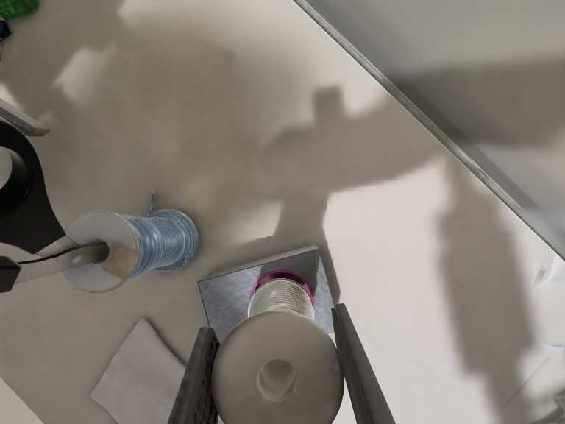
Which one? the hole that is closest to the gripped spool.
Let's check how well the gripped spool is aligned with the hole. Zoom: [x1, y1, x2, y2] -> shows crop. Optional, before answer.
[110, 154, 380, 424]
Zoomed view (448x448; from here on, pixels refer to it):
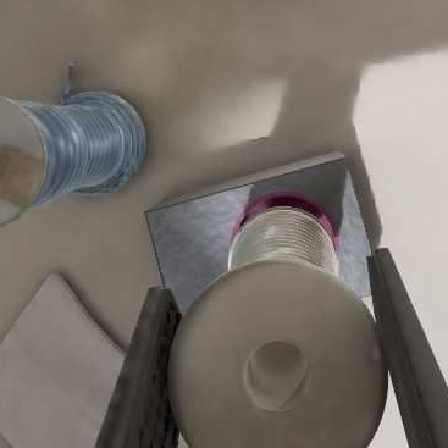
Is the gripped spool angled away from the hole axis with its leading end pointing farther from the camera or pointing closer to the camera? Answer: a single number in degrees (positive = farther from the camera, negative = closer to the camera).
+5
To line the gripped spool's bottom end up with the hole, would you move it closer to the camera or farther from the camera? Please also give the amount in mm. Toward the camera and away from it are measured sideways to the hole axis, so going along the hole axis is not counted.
Farther, 0.5 mm
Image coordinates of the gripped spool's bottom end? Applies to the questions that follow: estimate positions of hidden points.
x=283, y=262
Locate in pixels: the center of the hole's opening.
x=285, y=246
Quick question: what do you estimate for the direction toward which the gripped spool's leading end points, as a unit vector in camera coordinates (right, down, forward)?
[0.01, 0.12, 0.99]
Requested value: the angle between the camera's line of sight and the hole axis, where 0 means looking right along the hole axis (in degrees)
17°
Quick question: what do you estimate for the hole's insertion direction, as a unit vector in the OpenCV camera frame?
[0.01, 0.03, 1.00]
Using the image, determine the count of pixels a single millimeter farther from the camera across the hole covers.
1.9
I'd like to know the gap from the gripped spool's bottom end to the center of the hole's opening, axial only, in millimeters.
27.0 mm
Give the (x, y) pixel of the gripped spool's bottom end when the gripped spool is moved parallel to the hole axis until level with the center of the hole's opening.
x=284, y=245
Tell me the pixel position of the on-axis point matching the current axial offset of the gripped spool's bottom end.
x=284, y=263
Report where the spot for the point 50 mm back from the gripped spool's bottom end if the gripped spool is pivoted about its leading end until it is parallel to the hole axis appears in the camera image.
x=282, y=310
